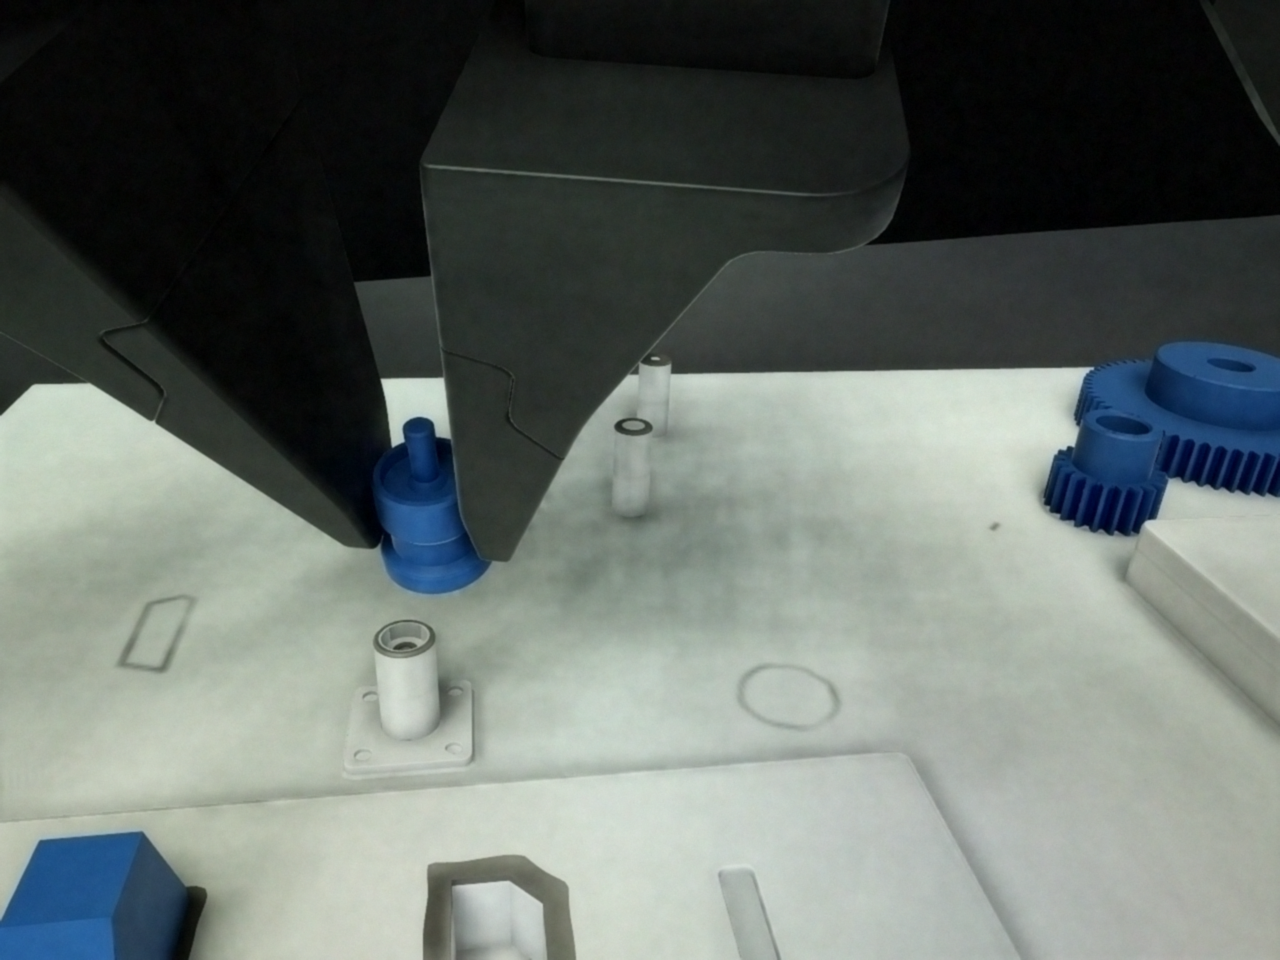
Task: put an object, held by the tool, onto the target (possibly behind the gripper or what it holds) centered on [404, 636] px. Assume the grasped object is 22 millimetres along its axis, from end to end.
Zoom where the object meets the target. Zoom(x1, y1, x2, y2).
zoom(230, 320, 660, 750)
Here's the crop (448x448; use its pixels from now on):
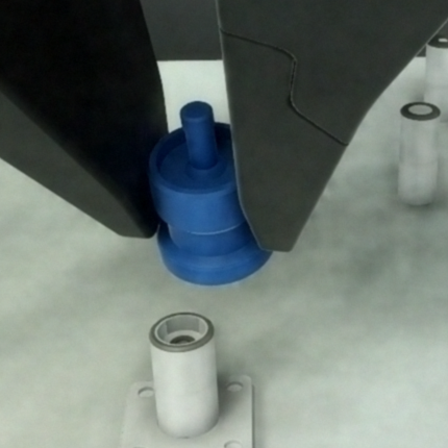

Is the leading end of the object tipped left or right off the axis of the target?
Right

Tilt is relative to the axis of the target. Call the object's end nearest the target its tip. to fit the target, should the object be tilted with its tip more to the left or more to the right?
left

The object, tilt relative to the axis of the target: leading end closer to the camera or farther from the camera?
Farther

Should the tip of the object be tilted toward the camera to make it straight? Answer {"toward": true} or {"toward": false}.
{"toward": true}

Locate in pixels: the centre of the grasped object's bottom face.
[218, 244]

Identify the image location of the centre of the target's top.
[181, 329]

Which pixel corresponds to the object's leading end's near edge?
[223, 287]

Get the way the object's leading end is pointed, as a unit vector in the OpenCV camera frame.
[-0.02, 0.73, 0.68]

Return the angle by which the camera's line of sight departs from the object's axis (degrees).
43°

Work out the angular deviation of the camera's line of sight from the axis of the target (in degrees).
54°

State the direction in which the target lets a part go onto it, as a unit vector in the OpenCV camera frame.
[-0.04, 0.89, 0.46]

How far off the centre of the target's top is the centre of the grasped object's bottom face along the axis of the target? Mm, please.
13.3 mm

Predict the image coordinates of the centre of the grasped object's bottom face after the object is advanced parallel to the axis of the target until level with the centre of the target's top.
[223, 330]
